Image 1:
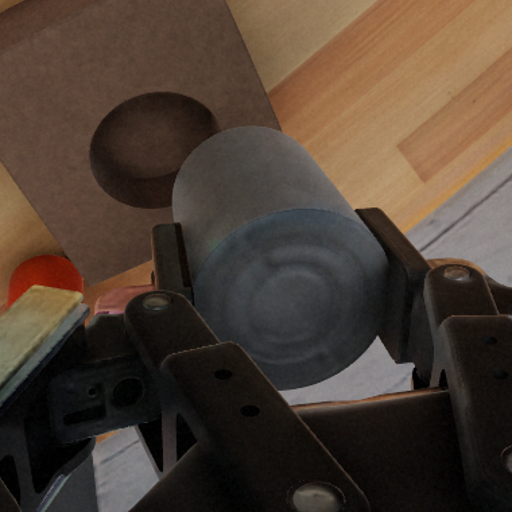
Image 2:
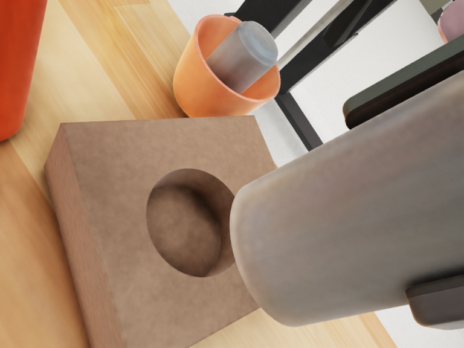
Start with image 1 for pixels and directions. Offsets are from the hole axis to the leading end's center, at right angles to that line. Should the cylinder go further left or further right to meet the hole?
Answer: left
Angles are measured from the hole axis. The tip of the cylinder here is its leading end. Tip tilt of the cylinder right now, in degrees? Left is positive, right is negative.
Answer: -2°
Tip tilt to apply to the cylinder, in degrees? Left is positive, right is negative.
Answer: +2°
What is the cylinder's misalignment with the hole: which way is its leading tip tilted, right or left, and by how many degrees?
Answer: Right, 2 degrees
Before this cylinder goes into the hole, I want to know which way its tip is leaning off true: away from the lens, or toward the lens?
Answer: Away from the lens
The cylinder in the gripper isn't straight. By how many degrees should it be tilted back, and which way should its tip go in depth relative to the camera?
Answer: 15°, tip toward the camera
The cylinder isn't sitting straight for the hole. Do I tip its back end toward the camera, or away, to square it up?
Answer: Away
